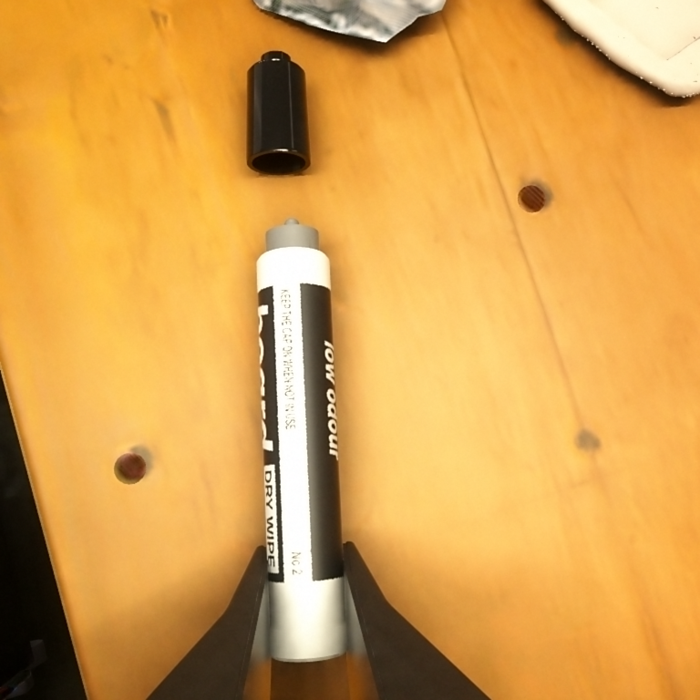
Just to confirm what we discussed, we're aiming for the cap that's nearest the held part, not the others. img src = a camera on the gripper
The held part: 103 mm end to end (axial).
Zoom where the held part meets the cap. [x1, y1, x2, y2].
[100, 60, 450, 410]
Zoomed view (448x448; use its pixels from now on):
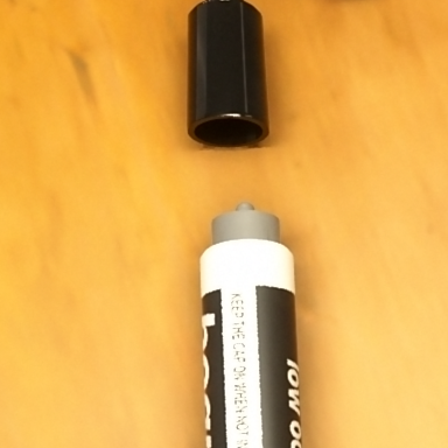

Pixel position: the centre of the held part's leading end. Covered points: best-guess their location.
(244, 202)

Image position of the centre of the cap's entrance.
(228, 132)

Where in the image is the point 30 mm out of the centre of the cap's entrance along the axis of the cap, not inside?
(232, 274)

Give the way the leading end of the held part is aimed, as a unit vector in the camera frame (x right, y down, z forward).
[-0.05, -0.98, 0.20]

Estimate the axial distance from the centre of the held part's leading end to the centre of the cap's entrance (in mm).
17.3

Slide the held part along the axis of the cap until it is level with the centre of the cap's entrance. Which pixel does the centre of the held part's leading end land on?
(242, 117)

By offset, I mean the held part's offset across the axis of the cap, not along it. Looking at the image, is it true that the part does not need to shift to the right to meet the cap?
Yes

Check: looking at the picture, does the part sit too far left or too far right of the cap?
Too far right

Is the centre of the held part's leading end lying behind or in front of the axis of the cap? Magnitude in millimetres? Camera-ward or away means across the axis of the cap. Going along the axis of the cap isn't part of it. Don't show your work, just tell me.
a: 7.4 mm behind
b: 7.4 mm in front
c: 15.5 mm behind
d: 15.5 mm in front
b

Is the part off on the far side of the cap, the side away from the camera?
No

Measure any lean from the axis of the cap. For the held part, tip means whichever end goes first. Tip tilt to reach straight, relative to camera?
4° toward the camera.

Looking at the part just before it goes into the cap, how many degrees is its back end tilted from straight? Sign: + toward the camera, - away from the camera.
+4°

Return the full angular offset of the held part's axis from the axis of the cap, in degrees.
4
